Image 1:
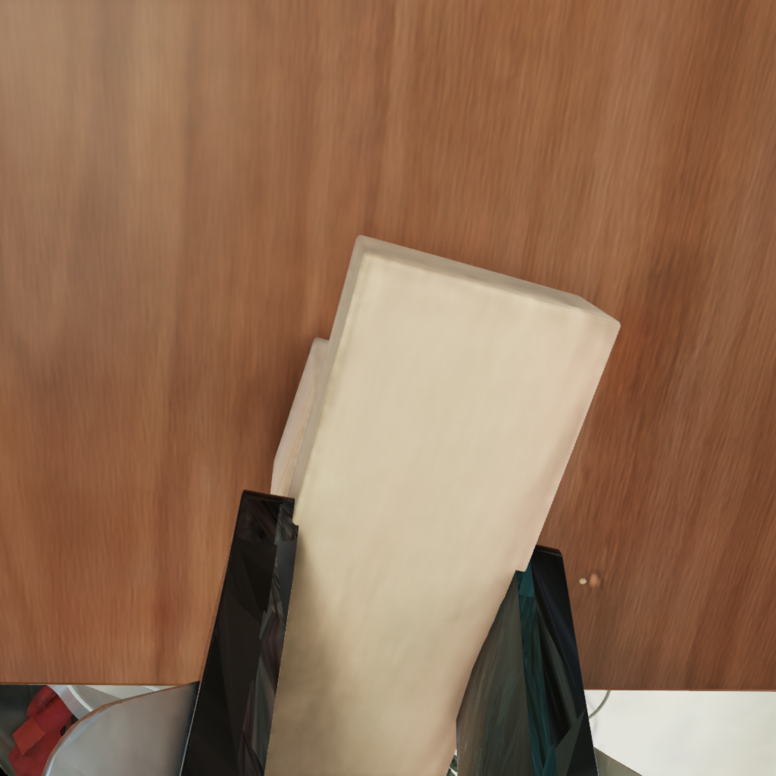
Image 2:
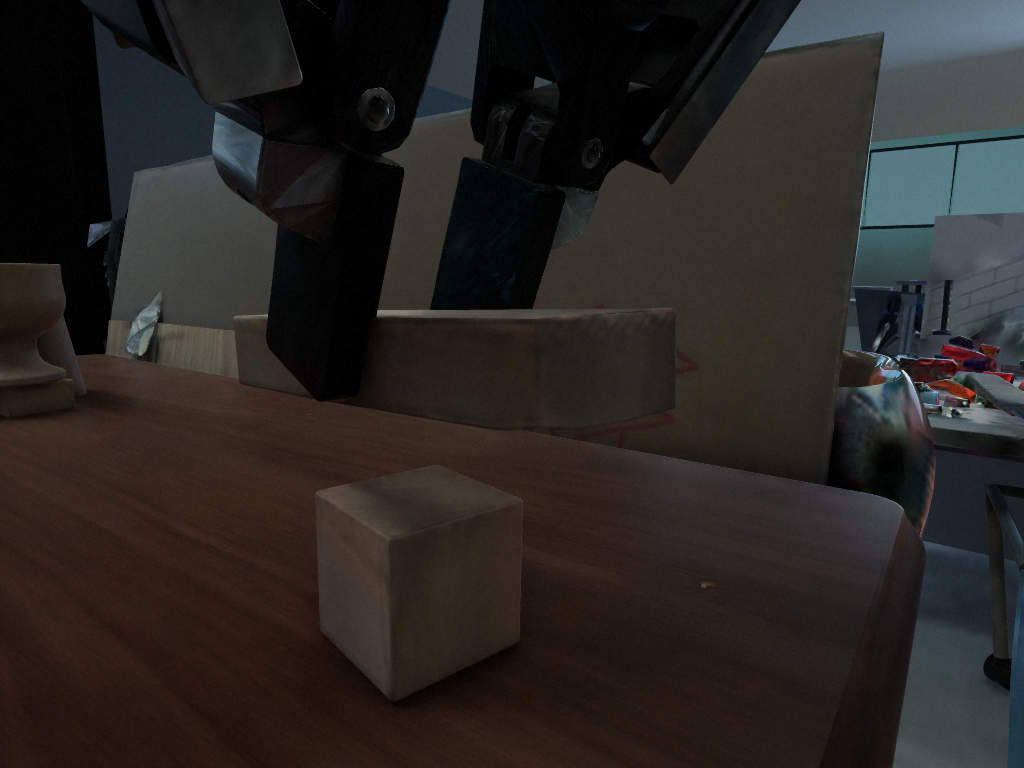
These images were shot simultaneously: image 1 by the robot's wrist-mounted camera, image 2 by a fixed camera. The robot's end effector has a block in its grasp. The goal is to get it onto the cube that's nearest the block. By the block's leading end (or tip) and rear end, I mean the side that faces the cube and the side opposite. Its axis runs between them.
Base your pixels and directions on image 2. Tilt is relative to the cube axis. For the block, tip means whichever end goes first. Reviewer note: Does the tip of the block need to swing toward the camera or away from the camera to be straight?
The tip needs to swing 2° away from the camera.

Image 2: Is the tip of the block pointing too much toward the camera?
Yes

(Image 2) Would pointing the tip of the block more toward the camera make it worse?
Yes

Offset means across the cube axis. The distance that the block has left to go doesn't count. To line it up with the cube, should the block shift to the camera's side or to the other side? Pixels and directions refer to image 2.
the other side

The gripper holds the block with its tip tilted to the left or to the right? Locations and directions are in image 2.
The tip is tilted to the right.
